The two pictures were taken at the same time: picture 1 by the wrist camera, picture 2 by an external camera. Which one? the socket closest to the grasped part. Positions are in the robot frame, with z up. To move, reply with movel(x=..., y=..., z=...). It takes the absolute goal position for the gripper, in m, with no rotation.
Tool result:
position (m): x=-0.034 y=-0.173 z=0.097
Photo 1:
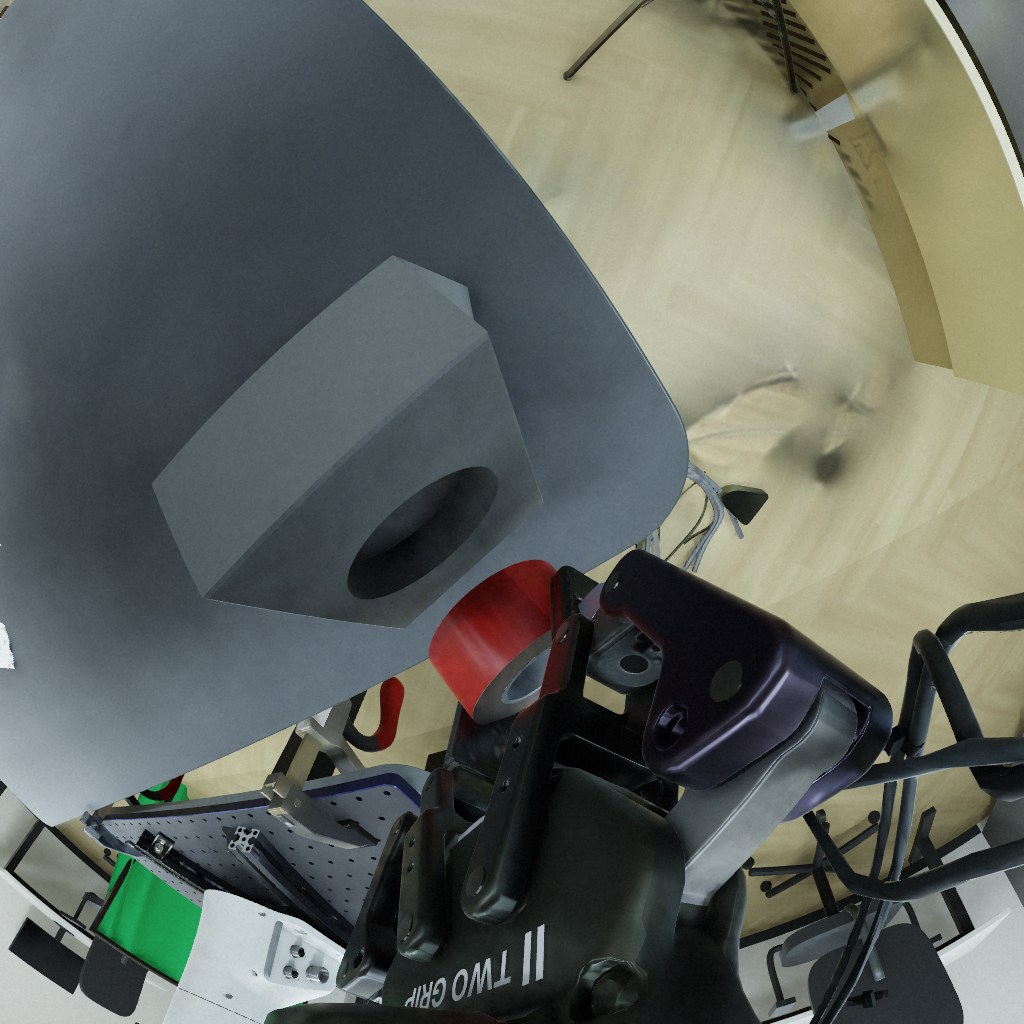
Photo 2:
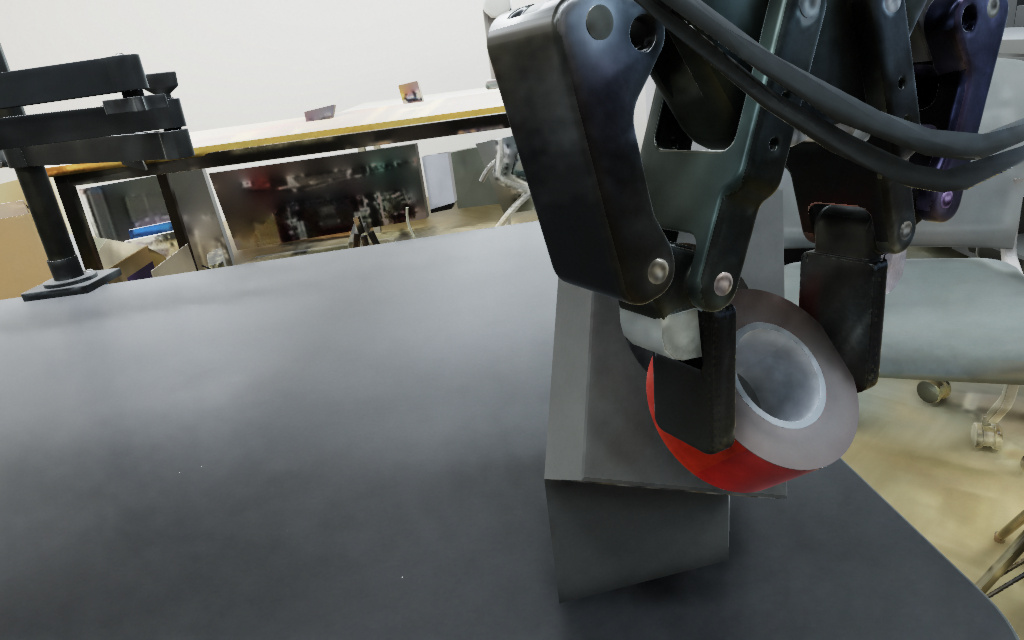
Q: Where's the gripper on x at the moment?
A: -0.034 m
